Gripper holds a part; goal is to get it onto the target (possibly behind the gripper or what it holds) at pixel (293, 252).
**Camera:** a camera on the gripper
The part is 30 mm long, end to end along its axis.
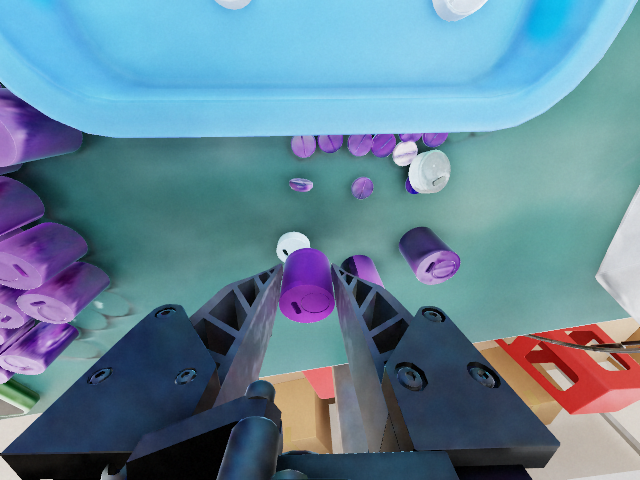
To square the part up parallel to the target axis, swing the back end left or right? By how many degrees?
1° right

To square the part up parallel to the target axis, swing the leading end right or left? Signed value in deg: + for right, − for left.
-1

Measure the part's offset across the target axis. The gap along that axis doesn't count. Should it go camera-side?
No.

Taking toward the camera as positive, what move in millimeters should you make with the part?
-2.6 mm

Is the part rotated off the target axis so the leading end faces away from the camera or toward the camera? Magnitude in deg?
0°

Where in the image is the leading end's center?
(307,266)

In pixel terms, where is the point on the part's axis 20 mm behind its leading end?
(307,290)

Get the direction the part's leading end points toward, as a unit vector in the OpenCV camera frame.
[-0.05, -0.53, 0.84]

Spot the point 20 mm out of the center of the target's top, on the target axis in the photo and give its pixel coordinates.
(292,271)

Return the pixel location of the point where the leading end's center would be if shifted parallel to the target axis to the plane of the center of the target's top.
(306,249)
